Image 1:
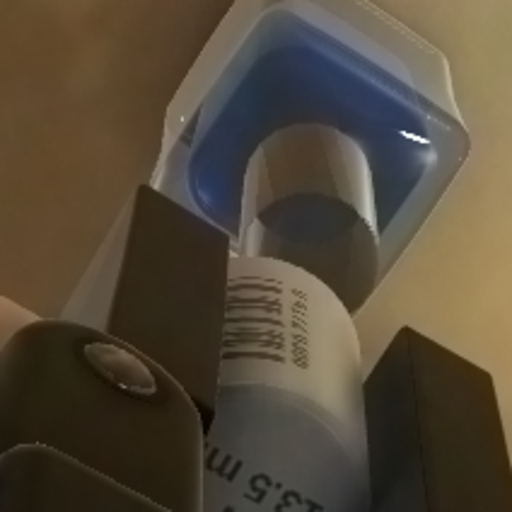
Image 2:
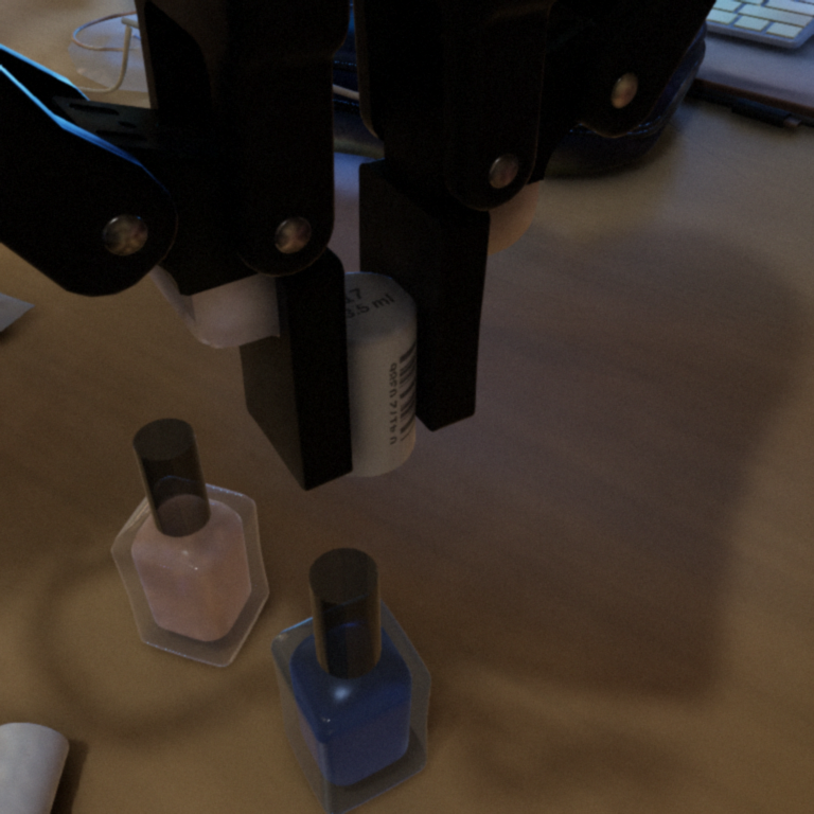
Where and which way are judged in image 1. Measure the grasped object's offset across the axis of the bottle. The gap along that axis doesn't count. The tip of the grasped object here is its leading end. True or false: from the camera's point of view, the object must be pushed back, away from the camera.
True
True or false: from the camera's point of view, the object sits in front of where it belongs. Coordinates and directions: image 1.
True
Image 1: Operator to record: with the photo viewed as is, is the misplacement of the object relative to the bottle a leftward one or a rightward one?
Leftward
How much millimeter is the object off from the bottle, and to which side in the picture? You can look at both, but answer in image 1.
5 mm to the left
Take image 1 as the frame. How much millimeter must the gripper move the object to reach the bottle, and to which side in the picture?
5 mm to the right
